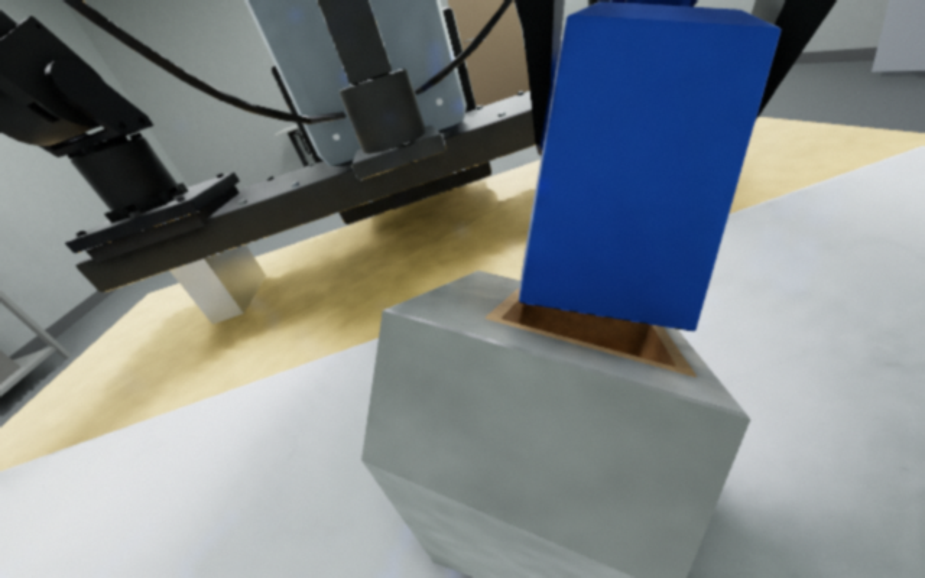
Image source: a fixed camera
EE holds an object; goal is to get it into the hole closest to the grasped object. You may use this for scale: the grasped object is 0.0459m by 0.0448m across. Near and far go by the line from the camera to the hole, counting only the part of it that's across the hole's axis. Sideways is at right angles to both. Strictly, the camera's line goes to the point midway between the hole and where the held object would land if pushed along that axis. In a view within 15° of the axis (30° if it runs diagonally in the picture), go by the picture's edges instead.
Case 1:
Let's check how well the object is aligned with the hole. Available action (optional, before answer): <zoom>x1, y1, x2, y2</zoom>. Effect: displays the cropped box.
<zoom>290, 0, 790, 500</zoom>
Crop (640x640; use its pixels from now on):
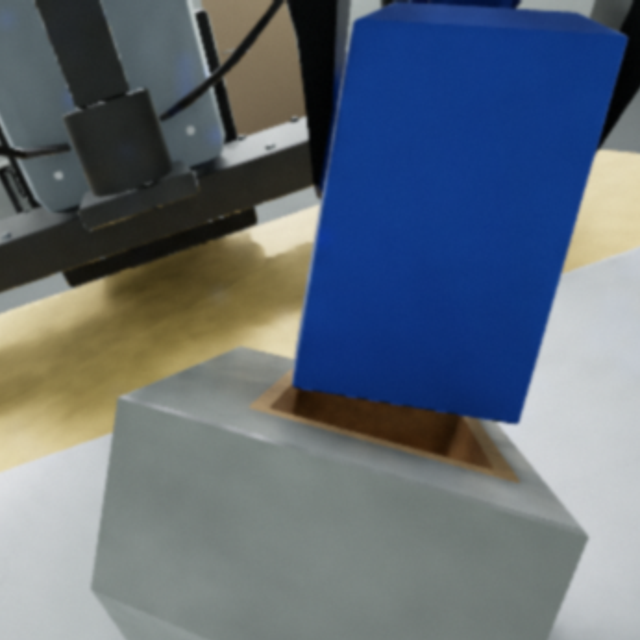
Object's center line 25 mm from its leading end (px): [406, 281]
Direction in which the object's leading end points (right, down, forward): [-0.13, 0.97, 0.22]
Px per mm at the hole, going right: 4.1
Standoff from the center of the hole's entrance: 7.9 mm
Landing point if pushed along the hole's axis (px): [376, 411]

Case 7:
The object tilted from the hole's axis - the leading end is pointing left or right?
Right

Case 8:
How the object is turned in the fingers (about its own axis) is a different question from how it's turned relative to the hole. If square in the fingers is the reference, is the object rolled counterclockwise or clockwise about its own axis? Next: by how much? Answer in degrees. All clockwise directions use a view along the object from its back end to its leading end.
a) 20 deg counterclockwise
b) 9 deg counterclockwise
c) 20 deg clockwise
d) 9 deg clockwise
b

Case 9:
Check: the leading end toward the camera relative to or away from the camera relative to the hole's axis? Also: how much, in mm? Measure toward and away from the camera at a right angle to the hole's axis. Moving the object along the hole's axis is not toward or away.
0.1 mm toward

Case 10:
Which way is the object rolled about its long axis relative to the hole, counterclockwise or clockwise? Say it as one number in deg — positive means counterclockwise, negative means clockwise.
+9
